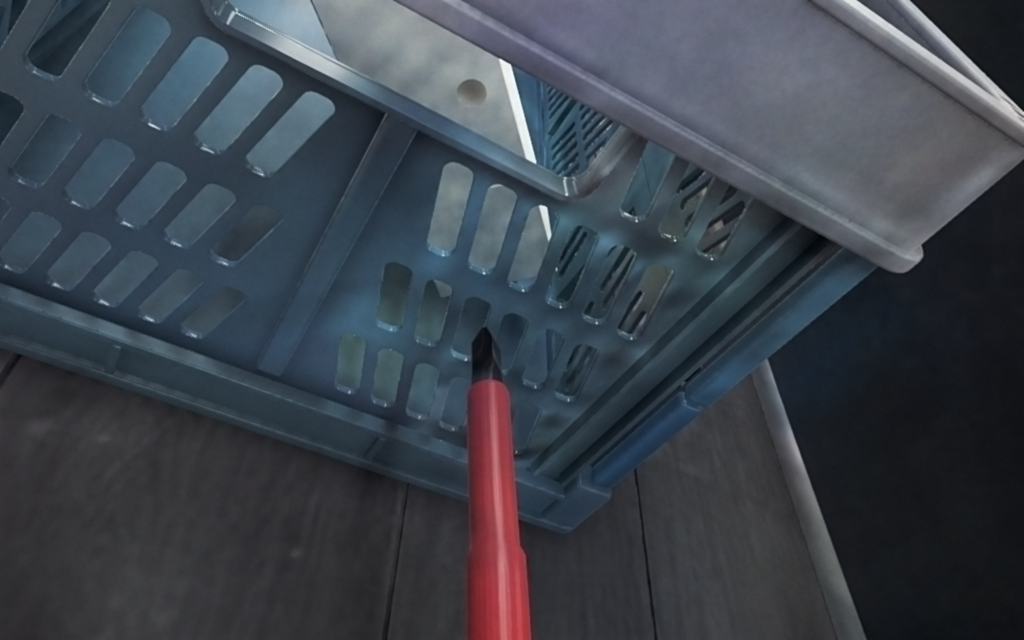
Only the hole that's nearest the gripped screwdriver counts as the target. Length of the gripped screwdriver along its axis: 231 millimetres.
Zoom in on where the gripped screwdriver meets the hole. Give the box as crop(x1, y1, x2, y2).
crop(320, 0, 870, 550)
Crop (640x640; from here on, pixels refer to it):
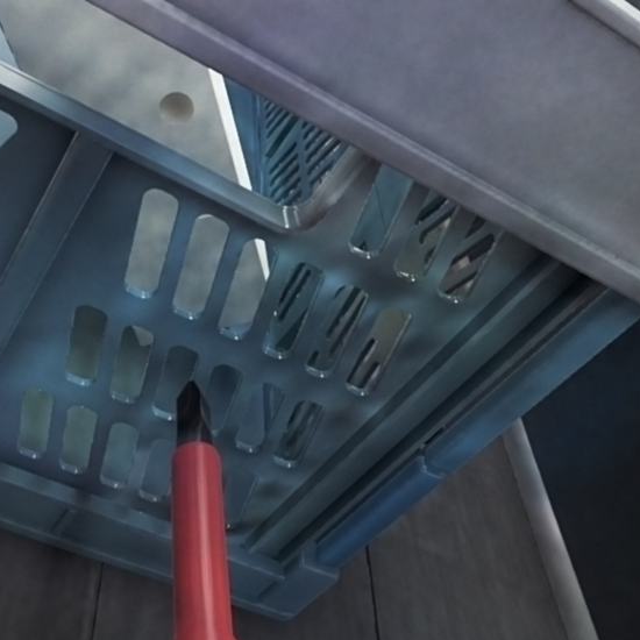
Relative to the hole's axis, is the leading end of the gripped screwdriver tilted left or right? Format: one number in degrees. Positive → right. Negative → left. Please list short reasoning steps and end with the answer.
Leading end at (192, 382)
30 mm back along its center line: (198, 539)
If it were straight, that would be at (201, 538)
The difference has a component of 2.9 px left
At about 7.18 px/mm, that's 2.9 / 7.18 = 0.4 mm
Its rear end leans asin(0.4 / 30) = 1° that way, so its leading end points right
Final answer: 1
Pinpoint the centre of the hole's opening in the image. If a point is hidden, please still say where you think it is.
(176, 109)
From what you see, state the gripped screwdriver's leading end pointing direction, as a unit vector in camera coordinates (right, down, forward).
[-0.06, -0.72, 0.69]
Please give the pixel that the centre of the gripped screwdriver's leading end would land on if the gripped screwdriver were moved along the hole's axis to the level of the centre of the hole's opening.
(176, 117)
